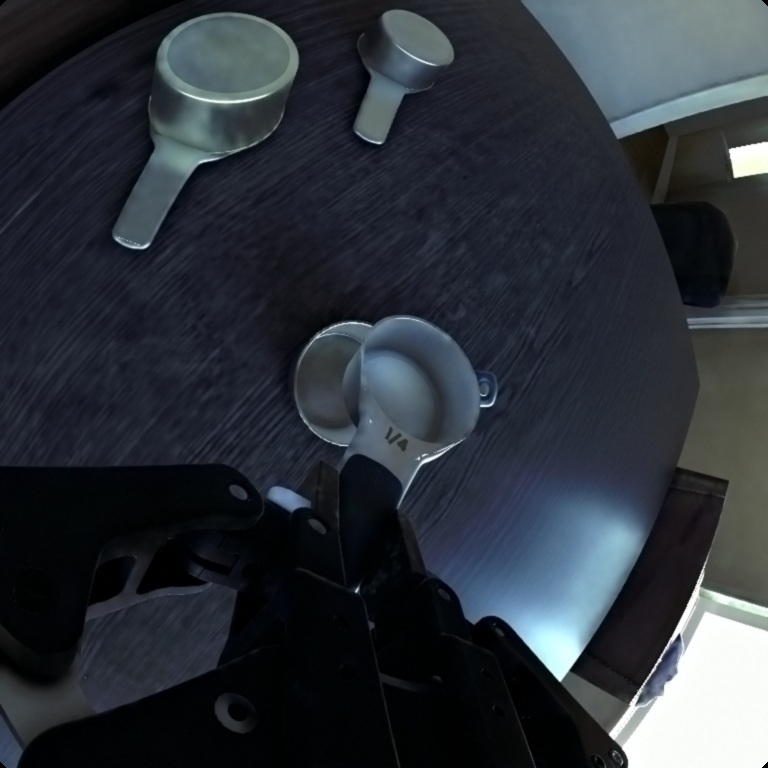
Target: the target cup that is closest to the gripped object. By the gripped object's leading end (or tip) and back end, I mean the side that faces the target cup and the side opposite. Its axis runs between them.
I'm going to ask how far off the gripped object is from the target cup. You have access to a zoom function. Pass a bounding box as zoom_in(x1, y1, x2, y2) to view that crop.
zoom_in(240, 290, 500, 550)
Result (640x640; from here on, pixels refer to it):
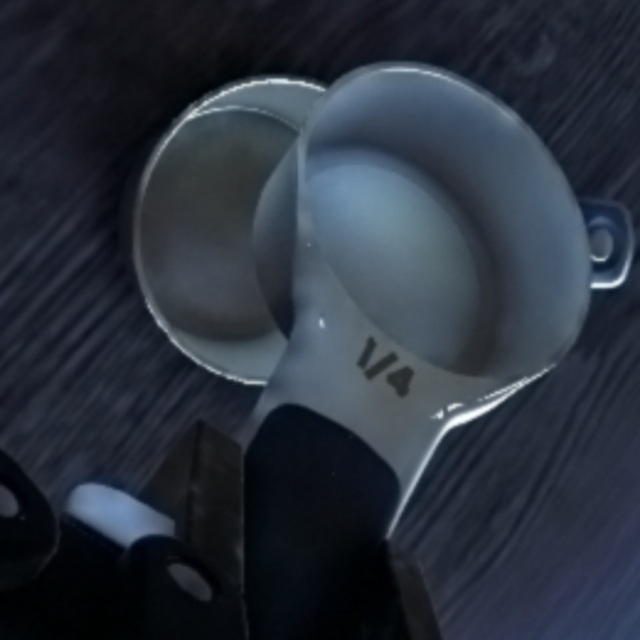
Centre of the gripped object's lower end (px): x=383, y=269
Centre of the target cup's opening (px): x=284, y=231
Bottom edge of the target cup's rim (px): x=260, y=378
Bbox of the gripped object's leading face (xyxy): [249, 142, 498, 410]
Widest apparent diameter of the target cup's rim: 295 px
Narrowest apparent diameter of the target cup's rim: 269 px
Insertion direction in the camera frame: [-0.48, -0.06, 0.88]
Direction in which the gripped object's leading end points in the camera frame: [-0.49, 0.41, 0.77]
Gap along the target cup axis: 27.7 mm
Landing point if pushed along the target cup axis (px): x=317, y=257
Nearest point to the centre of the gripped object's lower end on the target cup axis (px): x=346, y=239
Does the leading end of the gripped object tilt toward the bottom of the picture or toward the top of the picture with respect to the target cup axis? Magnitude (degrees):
28° down
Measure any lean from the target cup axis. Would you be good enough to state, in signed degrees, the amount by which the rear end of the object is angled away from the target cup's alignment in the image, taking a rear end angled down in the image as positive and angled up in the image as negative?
-28°
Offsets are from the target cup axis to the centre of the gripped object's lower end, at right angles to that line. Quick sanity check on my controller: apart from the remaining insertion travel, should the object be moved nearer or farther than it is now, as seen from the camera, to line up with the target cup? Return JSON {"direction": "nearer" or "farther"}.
{"direction": "nearer"}
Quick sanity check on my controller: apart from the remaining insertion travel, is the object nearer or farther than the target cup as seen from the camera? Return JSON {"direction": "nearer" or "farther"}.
{"direction": "farther"}
